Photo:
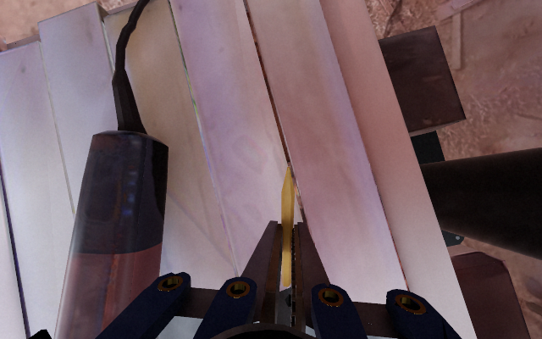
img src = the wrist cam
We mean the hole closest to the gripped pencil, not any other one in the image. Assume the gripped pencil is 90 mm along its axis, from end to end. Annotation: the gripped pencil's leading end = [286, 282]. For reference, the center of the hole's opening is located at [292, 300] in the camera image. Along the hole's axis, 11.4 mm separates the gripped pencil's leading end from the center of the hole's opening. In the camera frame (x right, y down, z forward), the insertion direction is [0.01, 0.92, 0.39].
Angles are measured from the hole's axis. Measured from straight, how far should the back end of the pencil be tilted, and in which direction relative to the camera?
9°, away from the camera
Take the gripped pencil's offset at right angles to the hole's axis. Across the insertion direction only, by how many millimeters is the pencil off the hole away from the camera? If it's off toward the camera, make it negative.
+4.0 mm
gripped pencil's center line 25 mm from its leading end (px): [286, 259]
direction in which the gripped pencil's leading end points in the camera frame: [0.03, 0.86, 0.52]
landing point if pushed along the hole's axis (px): [285, 294]
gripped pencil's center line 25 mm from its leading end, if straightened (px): [287, 254]
